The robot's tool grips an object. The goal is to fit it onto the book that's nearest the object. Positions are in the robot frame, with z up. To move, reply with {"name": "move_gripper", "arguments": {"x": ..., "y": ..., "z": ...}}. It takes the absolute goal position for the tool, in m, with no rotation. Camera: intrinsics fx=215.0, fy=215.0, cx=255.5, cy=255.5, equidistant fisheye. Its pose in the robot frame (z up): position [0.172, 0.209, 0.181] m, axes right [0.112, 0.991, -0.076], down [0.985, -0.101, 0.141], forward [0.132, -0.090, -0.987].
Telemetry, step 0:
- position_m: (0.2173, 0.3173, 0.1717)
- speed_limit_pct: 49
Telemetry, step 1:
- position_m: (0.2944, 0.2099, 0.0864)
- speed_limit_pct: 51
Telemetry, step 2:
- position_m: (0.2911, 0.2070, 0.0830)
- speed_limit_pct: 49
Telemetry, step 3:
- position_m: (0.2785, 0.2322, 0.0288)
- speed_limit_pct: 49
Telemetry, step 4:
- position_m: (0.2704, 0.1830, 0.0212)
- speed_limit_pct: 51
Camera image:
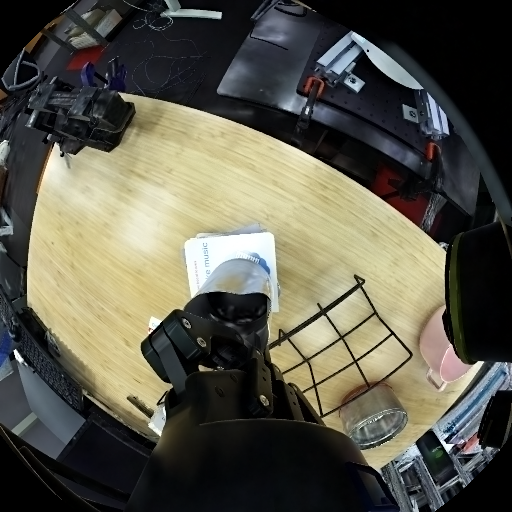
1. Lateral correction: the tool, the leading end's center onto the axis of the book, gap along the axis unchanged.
{"name": "move_gripper", "arguments": {"x": 0.2531, "y": 0.1752, "z": 0.0212}}
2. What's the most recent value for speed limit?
51%
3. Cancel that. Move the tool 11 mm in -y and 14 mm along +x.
{"name": "move_gripper", "arguments": {"x": 0.2844, "y": 0.1720, "z": 0.0212}}
